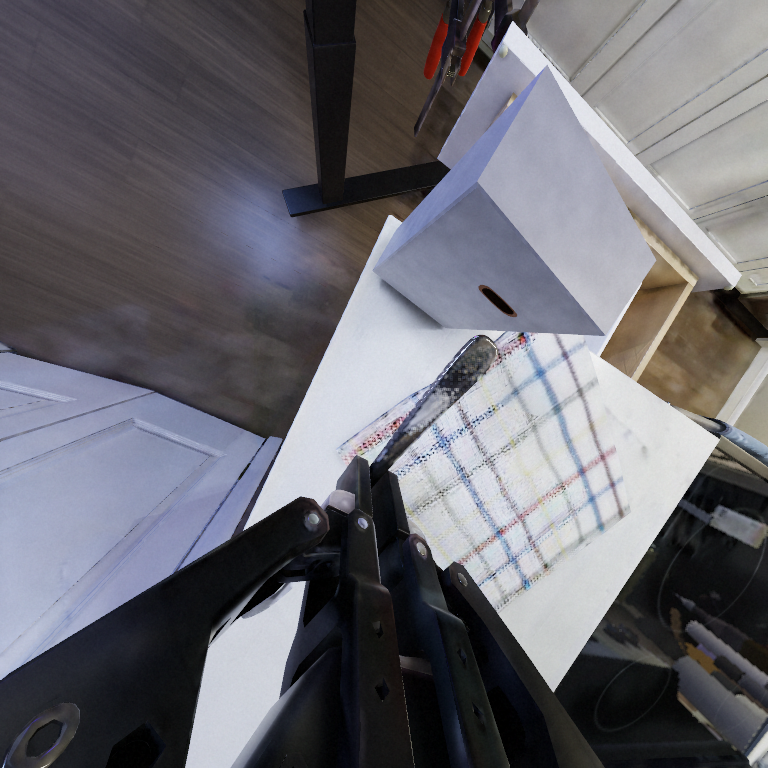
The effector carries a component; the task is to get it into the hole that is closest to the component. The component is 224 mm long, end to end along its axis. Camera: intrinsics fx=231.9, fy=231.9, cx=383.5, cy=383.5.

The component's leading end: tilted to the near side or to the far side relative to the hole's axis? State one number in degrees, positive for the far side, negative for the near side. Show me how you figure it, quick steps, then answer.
If it were straight, the component would be seen about 73° from end-on
It's seen about 77° from end-on
Its rear end leans 77 - 73 = 4° to the far side, so its leading end points to the near side
Final answer: -4

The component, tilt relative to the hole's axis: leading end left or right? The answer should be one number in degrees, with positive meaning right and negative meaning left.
10

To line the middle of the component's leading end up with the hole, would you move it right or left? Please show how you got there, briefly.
Leading end at [492, 340], hole at [497, 301]
Gap along the axis ≈ 17.0 mm
Pushed straight in, it lands at [512, 308]
Its miss has a component of 16.0 px right
Scale that way ≈ 2.21 px/mm
Offset = 16.0 / 2.21 = 7.2 mm
Final answer: left

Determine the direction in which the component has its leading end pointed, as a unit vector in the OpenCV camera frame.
[0.63, -0.76, -0.18]
